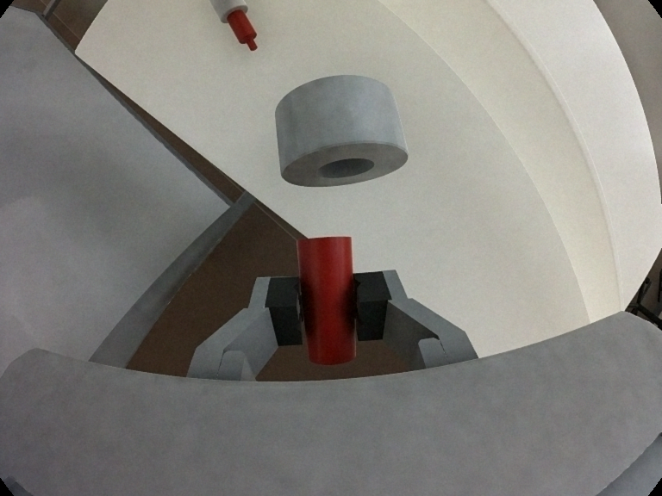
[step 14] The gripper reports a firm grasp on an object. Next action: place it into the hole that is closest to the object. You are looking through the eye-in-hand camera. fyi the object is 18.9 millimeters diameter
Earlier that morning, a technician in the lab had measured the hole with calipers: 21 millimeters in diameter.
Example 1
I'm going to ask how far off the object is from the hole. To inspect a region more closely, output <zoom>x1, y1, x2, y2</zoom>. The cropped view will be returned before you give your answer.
<zoom>150, 110, 490, 450</zoom>
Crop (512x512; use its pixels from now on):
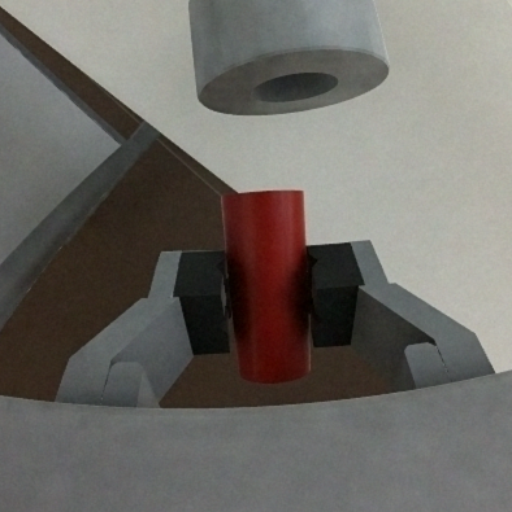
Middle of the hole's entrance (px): [294, 88]
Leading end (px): [262, 194]
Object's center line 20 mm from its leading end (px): [268, 281]
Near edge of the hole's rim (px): [295, 73]
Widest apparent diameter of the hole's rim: 88 px
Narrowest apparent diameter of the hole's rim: 27 px
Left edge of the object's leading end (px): [221, 197]
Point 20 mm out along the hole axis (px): [307, 170]
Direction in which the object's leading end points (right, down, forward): [-0.07, -1.00, 0.04]
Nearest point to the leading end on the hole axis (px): [310, 187]
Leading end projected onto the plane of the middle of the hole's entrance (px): [248, 94]

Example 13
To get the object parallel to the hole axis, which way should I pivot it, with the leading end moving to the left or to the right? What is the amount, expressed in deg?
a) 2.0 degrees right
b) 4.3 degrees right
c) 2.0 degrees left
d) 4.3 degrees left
d

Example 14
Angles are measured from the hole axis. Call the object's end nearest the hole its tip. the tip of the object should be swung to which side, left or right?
left

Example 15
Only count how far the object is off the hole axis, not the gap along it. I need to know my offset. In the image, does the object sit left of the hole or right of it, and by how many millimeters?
Left of it, 11 mm

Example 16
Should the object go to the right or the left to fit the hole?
It should go to the right.
